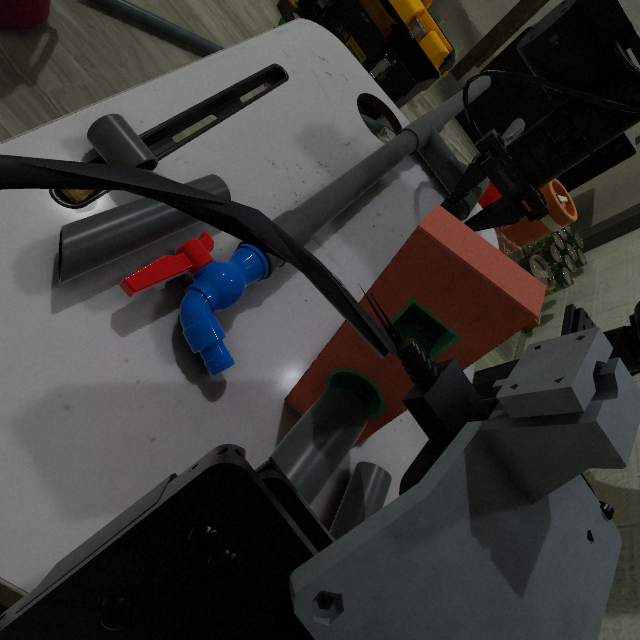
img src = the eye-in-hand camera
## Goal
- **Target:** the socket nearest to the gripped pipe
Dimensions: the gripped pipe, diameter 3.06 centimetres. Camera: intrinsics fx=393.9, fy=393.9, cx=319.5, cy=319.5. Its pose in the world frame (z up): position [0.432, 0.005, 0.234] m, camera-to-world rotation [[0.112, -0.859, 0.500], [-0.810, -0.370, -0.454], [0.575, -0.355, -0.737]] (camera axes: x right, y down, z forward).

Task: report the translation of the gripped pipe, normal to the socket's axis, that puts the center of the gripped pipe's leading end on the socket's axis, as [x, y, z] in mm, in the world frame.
[1.3, 2.1, 5.3]

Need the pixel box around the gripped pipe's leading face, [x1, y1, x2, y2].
[322, 387, 368, 430]

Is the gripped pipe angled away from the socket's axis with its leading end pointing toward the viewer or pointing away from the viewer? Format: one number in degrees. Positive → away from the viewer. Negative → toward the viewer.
6

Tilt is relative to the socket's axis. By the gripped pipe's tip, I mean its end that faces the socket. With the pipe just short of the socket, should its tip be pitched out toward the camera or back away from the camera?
Out toward the camera

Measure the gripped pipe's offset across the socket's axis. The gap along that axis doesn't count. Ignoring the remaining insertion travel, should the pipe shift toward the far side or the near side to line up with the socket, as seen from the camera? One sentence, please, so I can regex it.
It should shift toward the near side.

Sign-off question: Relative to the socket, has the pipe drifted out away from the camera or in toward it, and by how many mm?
Out away from the camera, 6 mm

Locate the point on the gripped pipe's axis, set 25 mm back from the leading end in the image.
(322, 438)

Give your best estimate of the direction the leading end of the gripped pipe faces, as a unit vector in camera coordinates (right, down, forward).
[0.52, -0.46, 0.72]

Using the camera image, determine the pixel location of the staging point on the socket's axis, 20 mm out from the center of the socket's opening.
(337, 419)

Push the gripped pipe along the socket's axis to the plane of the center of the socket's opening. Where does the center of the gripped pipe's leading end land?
(351, 399)

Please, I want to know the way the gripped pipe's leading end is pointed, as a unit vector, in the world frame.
[0.81, -0.58, -0.07]

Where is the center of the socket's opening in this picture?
(354, 393)

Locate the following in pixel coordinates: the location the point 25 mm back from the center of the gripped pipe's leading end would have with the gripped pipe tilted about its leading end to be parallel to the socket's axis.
(322, 442)
